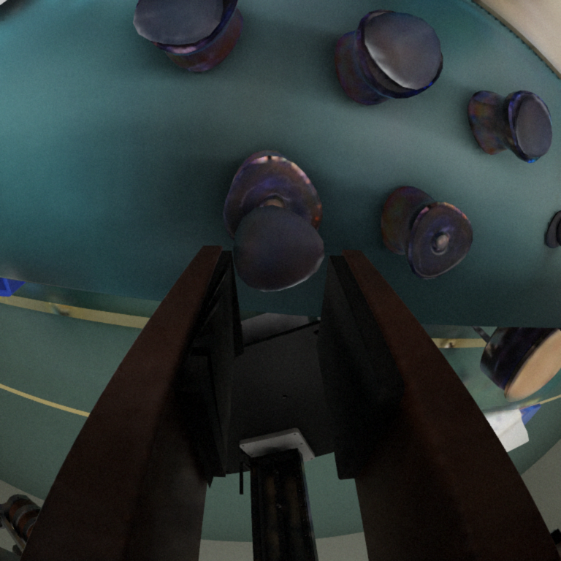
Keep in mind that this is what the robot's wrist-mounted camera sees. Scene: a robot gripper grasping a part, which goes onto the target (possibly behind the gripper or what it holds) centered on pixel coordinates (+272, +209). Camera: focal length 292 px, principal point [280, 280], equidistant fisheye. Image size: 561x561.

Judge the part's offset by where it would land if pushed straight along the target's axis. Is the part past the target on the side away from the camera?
Yes

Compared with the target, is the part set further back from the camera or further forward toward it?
Further back

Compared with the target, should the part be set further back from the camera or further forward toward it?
Further forward
